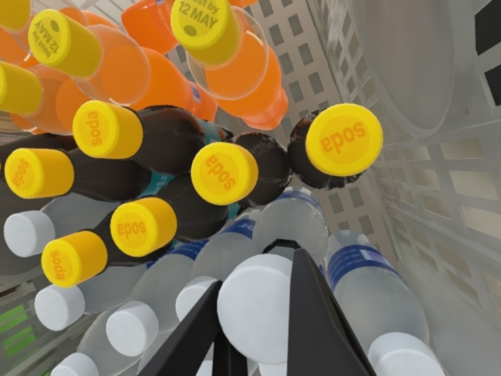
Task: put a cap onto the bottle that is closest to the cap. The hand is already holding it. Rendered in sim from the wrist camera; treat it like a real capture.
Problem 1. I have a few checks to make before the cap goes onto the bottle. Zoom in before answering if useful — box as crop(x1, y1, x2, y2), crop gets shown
crop(170, 170, 360, 360)
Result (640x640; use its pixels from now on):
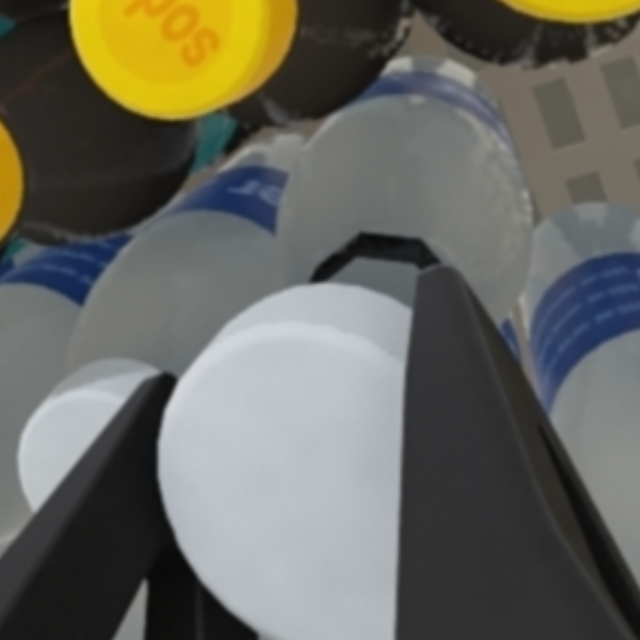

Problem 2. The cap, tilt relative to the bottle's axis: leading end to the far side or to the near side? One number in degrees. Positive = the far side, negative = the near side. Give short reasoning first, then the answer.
Leading end at (341, 430)
10 mm back along its center line: (313, 484)
If it were straight, that would be at (325, 493)
The difference has a component of 4.2 px to the near side
At about 10.43 px/mm, that's 4.2 / 10.43 = 0.4 mm
Its rear end leans asin(0.4 / 10) = 2° that way, so its leading end points to the far side
Answer: 2

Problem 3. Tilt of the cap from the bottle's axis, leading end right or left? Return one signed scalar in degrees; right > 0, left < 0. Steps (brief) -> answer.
Leading end at (341, 430)
10 mm back along its center line: (313, 484)
If it were straight, that would be at (325, 493)
The difference has a component of 13.2 px left
At about 11.65 px/mm, that's 13.2 / 11.65 = 1.1 mm
Its rear end leans asin(1.1 / 10) = 6° that way, so its leading end points right
Answer: 6

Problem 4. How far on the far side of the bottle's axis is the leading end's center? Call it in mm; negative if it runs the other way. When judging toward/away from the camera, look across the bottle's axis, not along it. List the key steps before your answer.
Leading end at (341, 430), bottle at (381, 326)
Gap along the axis ≈ 40.6 mm
Pushed straight on, it lands at (379, 280)
Its miss has a component of 44.3 px to the near side
Scale that way ≈ 6.33 px/mm
Offset = 44.3 / 6.33 = 7.0 mm
Answer: -7.0
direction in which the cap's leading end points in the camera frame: [0.32, -0.04, 0.95]
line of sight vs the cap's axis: 30 deg
